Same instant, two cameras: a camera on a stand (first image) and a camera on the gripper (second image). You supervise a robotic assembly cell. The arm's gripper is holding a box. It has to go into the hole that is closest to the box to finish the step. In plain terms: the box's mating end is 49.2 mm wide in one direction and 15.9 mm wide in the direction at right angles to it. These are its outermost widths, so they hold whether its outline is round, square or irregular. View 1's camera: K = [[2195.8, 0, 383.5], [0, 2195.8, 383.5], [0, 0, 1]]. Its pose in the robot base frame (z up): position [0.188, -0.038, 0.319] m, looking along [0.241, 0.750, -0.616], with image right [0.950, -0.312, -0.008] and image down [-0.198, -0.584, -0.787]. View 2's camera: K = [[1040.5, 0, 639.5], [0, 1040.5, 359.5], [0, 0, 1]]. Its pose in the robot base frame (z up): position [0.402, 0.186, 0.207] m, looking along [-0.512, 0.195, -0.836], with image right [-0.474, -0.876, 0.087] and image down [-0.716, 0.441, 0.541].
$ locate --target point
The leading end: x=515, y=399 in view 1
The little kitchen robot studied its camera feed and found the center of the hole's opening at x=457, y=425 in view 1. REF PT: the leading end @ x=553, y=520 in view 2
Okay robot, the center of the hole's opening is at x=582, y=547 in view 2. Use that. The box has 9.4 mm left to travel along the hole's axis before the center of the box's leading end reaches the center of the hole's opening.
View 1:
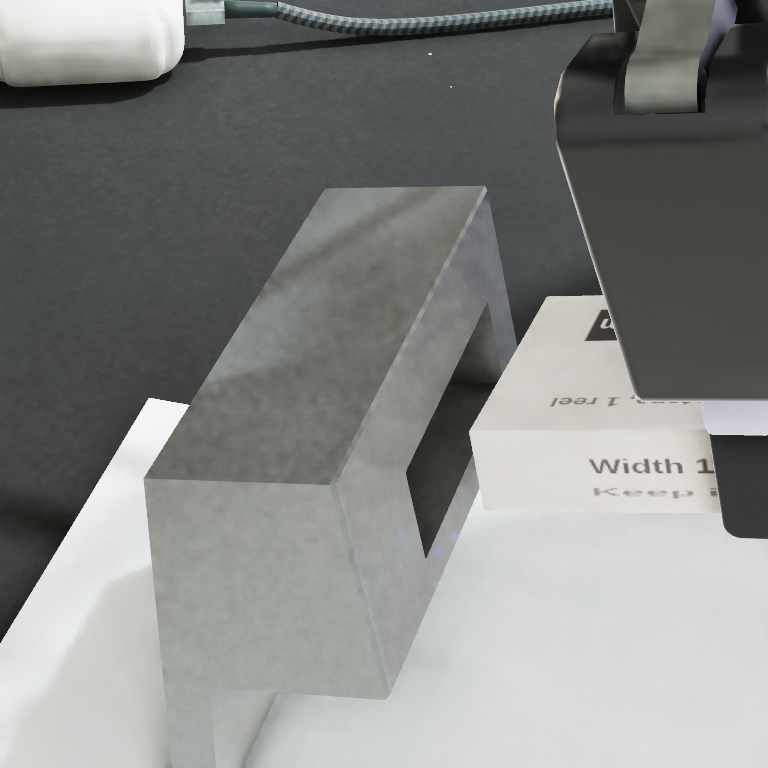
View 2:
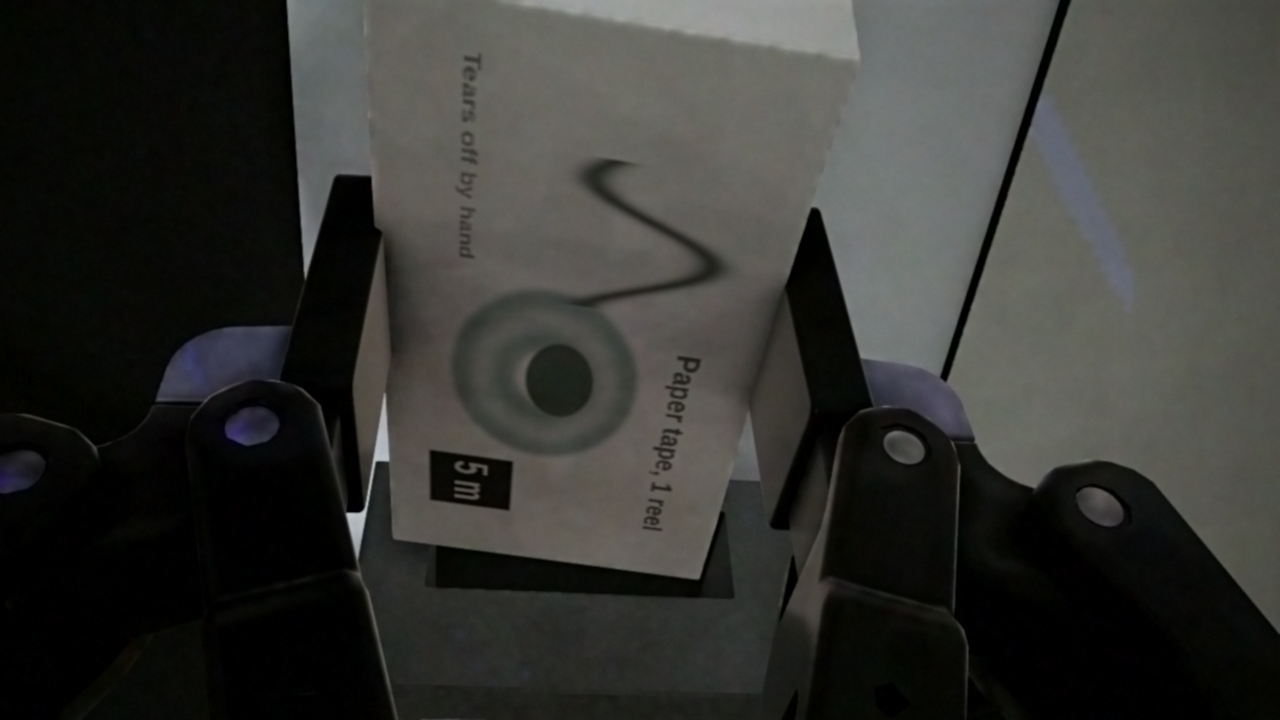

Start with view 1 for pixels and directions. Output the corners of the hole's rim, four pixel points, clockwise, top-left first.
x=487, y=300, x=504, y=383, x=425, y=559, x=405, y=472
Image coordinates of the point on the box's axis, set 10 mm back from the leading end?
x=570, y=399
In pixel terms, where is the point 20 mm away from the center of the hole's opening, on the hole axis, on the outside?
x=567, y=427
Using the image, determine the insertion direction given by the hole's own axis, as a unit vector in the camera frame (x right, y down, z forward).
[-0.93, -0.02, 0.35]
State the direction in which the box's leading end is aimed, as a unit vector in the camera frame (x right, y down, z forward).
[-0.93, 0.00, 0.37]
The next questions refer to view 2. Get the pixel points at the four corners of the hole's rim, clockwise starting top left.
x=435, y=497, x=724, y=511, x=735, y=599, x=424, y=587
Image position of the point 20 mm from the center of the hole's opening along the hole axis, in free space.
x=594, y=473
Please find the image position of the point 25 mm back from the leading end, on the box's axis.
x=566, y=421
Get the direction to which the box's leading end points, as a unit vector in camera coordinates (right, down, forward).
[-0.14, 0.70, 0.70]
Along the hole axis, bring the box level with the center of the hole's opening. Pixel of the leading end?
x=549, y=554
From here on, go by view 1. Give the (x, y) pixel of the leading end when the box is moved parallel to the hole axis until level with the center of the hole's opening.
x=464, y=398
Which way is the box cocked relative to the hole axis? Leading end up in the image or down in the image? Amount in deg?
1° down
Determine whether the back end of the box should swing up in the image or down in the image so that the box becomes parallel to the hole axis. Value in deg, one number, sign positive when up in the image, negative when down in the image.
-1
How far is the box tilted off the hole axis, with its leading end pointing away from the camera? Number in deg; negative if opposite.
+1
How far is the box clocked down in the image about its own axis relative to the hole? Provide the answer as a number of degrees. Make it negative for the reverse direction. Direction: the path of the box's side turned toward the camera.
-6
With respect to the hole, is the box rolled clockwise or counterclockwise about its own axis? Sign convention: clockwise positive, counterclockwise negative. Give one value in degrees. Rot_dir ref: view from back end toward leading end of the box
+6
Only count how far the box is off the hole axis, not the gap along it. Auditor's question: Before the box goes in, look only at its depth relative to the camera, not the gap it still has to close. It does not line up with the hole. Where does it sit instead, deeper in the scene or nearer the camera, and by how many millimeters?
Deeper in the scene, 3.6 mm
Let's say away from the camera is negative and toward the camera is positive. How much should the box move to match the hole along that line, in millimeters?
+3.6 mm
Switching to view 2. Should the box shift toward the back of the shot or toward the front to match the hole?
Toward the back
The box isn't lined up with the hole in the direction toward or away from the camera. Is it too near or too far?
Too near
